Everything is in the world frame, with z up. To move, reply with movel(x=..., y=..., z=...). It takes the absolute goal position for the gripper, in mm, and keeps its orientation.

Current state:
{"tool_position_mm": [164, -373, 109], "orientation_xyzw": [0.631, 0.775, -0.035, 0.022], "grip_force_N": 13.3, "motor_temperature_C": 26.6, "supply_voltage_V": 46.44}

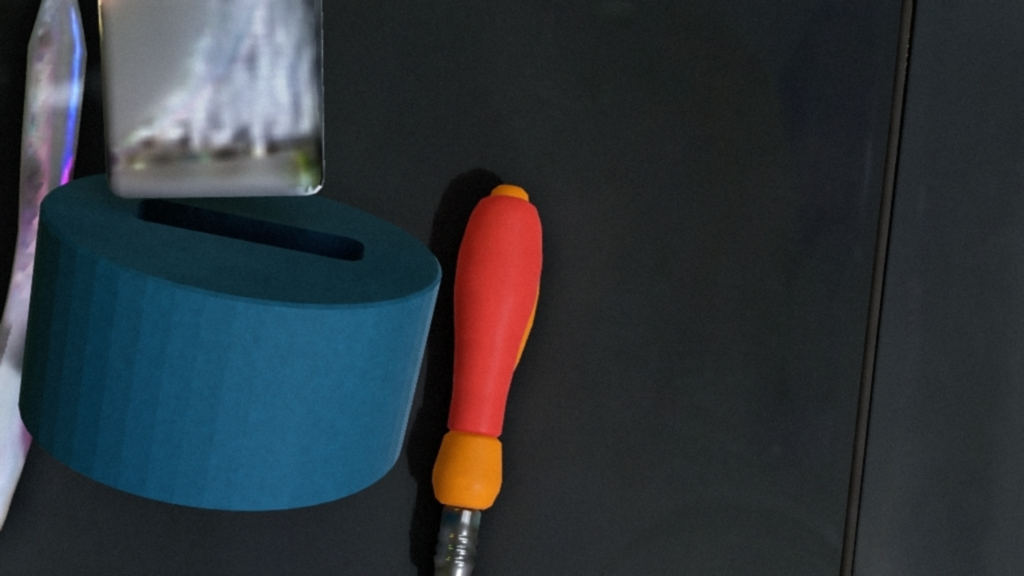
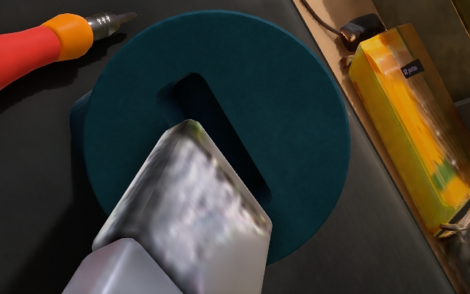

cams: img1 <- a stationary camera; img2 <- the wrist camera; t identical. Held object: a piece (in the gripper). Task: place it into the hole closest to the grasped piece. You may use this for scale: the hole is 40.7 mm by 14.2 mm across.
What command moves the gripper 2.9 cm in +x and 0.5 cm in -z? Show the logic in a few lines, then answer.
Now at [164, -373, 109]
Move by [29, 0, -5]
x: 164 + 29 = 193
y: -373 + 0 = -373
z: 109 - 5 = 104
=> movel(x=193, y=-373, z=104)
